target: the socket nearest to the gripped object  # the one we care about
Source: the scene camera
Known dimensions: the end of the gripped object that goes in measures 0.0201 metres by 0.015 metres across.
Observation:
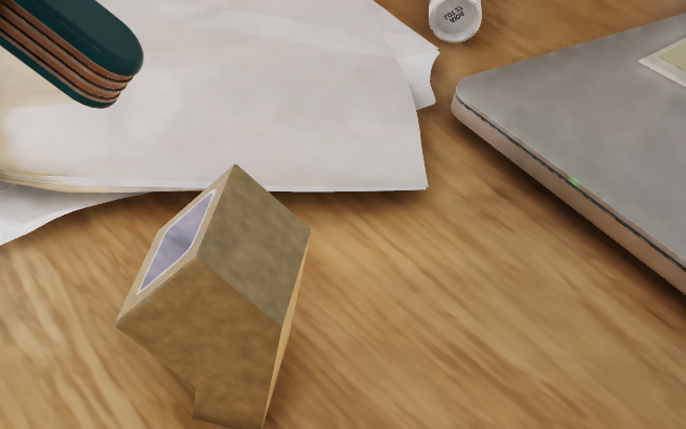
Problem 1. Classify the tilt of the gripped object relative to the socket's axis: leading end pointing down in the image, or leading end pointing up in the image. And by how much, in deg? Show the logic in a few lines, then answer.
Leading end at [129, 83]
20 mm back along its center line: [58, 29]
If it were straight, that would be at [61, 25]
The difference has a component of 5.1 px down in the image
At about 4.36 px/mm, that's 5.1 / 4.36 = 1.2 mm
Its rear end leans asin(1.2 / 20) = 3° that way, so its leading end points up in the image
So: Up, 3°

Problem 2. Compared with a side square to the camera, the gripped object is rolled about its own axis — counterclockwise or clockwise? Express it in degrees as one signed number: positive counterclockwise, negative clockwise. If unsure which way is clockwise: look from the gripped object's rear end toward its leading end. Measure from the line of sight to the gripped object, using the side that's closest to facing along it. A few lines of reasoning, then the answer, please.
Across its leading end, its midline runs from [113, 104] to [146, 62]
Square to the camera, that would run from [111, 109] to [148, 58]
So it's rolled about 30° clockwise
So: -30

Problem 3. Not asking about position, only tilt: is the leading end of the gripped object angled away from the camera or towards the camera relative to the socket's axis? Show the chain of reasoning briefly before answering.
If it were straight, the gripped object would be seen about 84° from end-on
It's seen about 87° from end-on
Its rear end leans 87 - 84 = 3° away from the camera, so its leading end points towards the camera
So: Towards

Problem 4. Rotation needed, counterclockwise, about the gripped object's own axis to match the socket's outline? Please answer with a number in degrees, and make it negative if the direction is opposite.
-5

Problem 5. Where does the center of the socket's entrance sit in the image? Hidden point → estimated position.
[177, 239]

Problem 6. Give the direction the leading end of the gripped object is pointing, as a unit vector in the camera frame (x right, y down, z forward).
[0.77, 0.56, 0.32]

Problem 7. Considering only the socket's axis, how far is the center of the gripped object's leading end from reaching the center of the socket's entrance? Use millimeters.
31.9 mm

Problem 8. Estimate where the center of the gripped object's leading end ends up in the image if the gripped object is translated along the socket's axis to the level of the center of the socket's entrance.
[230, 171]

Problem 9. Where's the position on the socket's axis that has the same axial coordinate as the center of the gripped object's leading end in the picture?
[73, 154]
